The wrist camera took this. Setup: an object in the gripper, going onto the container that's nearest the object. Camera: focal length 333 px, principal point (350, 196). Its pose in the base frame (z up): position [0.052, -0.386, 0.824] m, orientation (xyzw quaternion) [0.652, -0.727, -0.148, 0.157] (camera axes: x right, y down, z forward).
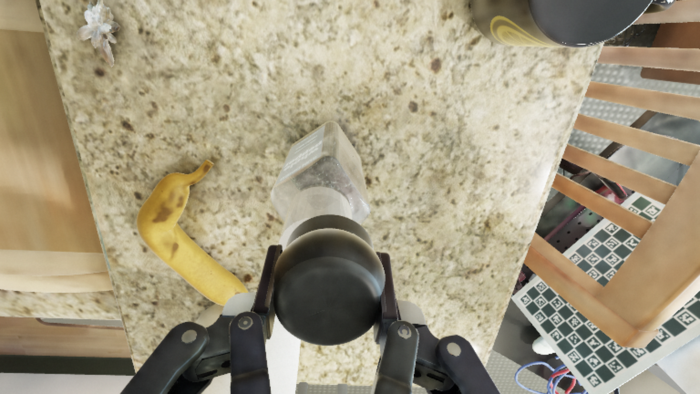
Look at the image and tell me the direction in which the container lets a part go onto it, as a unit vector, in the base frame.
[0.00, 0.00, -1.00]
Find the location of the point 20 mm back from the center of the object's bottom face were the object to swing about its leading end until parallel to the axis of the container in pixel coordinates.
(329, 277)
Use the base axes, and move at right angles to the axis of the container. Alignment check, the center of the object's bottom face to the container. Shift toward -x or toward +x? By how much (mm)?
1.2 mm +x
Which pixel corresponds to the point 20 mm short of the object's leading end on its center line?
(329, 275)
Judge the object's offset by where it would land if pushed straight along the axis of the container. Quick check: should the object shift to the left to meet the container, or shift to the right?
It should shift to the left.
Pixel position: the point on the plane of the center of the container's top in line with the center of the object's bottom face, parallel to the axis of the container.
(330, 251)
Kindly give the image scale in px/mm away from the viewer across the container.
1.5
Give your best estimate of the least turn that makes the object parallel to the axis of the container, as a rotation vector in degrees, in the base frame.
[0, -3, 0]
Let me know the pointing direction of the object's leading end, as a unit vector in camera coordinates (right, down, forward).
[-0.04, -0.37, 0.93]
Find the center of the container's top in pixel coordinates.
(316, 250)
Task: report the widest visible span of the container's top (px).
77
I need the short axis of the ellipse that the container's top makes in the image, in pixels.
64
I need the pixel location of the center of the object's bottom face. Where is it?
(329, 254)
